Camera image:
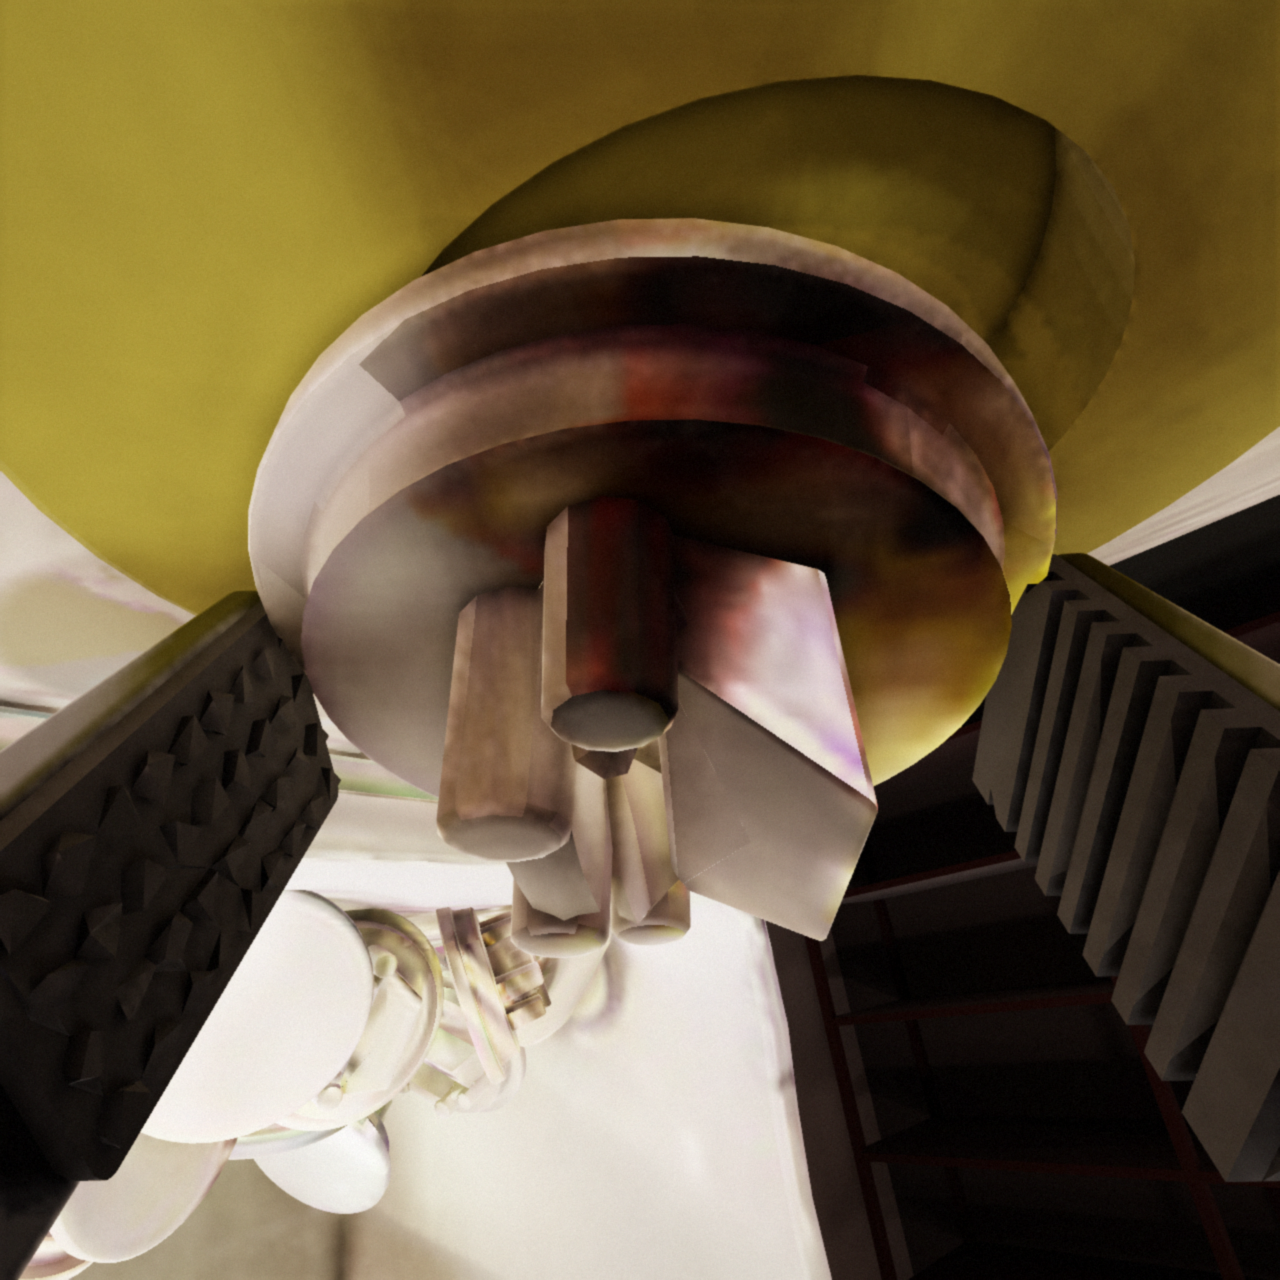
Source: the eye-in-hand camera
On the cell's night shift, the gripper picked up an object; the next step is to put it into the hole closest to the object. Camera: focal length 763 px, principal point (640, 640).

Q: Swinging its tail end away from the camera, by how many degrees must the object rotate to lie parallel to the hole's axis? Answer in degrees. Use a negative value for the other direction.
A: 15

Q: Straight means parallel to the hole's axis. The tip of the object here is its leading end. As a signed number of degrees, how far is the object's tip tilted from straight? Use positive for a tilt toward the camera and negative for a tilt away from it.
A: -15°

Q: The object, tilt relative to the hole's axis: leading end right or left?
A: right

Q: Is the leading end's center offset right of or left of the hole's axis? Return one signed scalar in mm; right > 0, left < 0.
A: -10.8

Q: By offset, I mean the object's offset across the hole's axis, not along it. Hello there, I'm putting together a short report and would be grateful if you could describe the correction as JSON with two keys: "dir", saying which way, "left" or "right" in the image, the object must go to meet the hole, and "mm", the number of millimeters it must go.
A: {"dir": "right", "mm": 10.8}

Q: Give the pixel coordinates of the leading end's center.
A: (651, 592)

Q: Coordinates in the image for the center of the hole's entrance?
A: (738, 462)

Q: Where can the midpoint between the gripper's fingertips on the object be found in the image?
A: (655, 688)

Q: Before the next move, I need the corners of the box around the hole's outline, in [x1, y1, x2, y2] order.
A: [362, 80, 1135, 622]

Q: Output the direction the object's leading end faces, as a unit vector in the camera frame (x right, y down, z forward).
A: [-0.02, -0.79, 0.61]

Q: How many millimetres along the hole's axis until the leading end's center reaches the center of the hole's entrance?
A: 13.0 mm

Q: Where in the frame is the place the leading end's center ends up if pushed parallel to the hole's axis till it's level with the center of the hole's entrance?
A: (631, 478)

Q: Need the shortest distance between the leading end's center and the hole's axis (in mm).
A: 10.9
